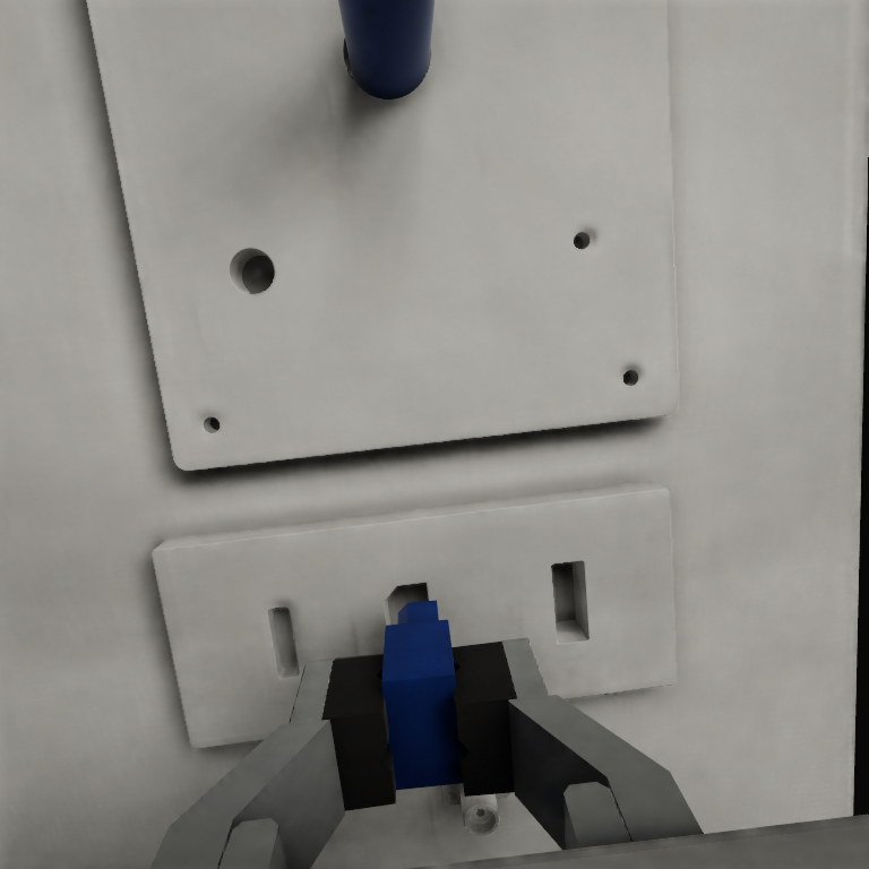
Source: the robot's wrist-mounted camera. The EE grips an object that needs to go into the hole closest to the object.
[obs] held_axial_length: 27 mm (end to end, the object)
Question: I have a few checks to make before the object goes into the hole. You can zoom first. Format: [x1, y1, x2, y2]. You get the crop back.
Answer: [320, 490, 570, 740]
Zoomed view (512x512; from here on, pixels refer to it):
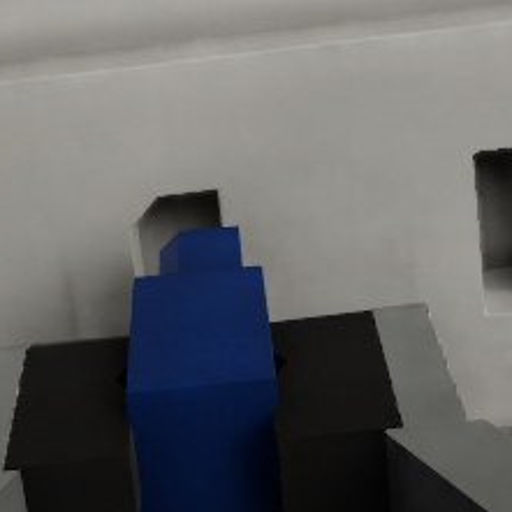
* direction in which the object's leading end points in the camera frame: [-0.05, -0.24, 0.97]
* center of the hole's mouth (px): [181, 274]
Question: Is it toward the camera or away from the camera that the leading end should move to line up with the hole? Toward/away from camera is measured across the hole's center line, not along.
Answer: away
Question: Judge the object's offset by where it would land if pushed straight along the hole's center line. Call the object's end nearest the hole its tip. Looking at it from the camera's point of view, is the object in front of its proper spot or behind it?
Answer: front
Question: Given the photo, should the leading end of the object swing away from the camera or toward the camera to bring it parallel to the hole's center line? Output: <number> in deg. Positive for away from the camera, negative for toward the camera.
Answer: +4
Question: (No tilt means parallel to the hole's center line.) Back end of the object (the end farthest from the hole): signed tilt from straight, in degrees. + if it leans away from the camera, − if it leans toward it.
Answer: 4°
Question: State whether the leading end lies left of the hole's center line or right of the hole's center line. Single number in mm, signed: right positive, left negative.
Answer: +2.4
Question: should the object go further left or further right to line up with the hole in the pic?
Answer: further left
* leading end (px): [205, 302]
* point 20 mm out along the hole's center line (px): [183, 380]
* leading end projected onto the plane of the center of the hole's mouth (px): [202, 255]
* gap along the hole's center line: 10.0 mm
